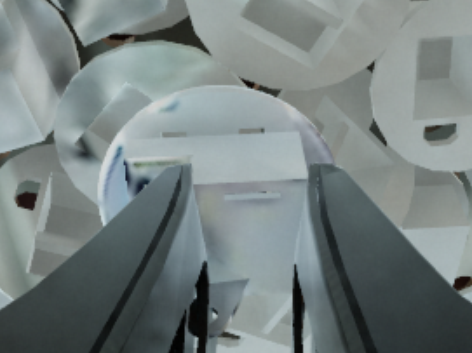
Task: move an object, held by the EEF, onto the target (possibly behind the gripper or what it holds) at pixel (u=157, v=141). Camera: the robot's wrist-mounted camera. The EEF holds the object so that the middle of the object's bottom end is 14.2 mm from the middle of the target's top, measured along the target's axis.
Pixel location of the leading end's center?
(218,193)
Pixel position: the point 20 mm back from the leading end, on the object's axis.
(221,276)
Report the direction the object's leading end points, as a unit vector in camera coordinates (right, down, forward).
[-0.03, -0.35, 0.94]
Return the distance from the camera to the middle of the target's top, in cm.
10.5 cm
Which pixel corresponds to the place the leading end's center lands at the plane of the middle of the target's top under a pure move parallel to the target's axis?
(216,141)
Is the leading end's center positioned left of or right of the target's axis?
Right
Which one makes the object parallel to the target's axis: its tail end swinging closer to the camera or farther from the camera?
Farther
